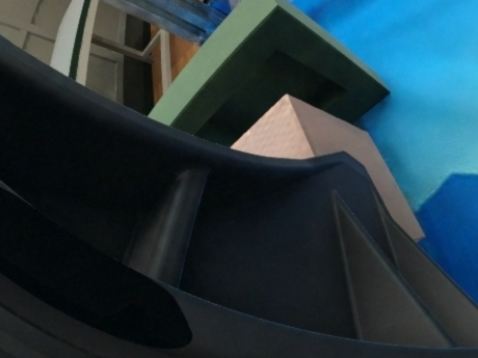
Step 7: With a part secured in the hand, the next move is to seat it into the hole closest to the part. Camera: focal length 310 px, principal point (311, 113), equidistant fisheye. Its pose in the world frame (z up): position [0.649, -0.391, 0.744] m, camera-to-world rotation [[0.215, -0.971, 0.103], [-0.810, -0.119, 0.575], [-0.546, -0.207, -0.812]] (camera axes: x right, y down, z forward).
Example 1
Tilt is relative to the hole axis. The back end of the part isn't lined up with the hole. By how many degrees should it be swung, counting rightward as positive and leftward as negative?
+3.9°
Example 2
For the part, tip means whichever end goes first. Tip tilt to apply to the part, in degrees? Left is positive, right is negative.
+3.9°
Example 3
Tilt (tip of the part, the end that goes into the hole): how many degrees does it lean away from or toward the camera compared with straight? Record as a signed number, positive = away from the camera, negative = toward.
5.3°
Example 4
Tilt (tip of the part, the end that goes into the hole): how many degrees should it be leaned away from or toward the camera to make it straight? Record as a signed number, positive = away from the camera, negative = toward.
-5.3°
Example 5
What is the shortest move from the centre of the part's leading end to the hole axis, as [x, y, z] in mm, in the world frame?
[2.3, -2.2, -1.3]
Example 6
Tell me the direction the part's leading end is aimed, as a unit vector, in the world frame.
[0.70, 0.70, -0.11]
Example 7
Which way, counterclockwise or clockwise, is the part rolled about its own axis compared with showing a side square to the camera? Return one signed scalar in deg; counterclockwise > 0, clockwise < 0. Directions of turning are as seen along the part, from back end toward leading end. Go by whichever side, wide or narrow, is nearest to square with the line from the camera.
+34.0
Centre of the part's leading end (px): (287, 154)
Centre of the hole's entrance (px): (275, 112)
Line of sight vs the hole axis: 57.8 degrees
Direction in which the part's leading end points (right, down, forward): [-0.36, -0.74, 0.57]
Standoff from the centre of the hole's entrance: 23 mm
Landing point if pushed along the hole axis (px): (269, 115)
